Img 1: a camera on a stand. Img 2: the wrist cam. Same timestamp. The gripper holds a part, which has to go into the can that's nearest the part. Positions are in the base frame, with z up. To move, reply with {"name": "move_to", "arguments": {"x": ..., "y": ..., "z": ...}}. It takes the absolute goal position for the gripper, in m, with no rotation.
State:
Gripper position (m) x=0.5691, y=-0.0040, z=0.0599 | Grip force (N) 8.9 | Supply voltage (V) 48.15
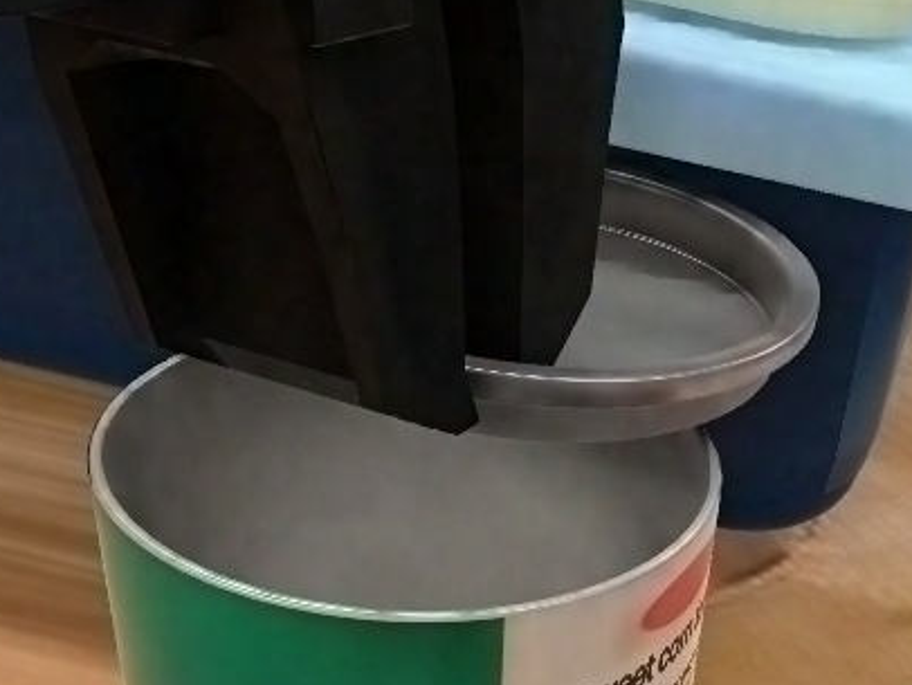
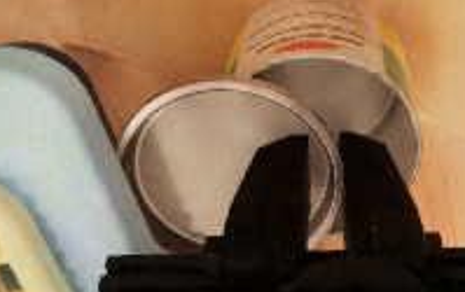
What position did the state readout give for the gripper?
x=0.5691, y=-0.0040, z=0.0599
